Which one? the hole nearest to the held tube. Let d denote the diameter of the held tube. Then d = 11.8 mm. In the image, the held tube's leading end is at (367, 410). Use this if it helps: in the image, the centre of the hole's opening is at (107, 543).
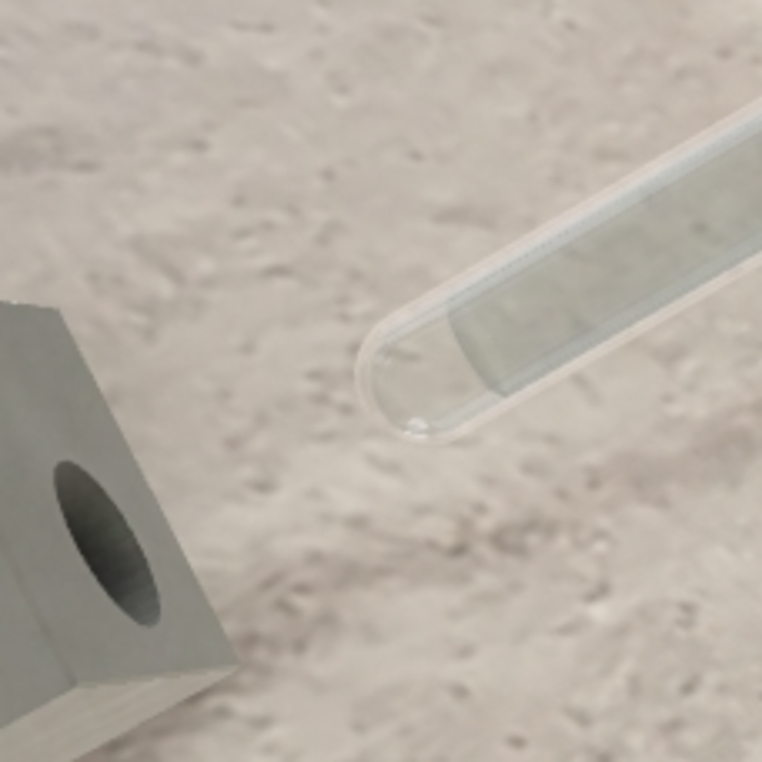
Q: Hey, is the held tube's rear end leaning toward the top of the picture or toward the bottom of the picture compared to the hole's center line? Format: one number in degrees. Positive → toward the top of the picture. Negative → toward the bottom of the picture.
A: +1
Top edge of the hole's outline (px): (60, 460)
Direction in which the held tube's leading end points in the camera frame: [-0.85, 0.47, 0.23]
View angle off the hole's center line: 73°

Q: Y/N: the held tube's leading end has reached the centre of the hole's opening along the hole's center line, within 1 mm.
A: No
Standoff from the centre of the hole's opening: 24.5 mm
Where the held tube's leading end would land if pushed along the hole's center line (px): (118, 548)
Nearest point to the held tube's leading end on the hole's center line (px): (357, 404)
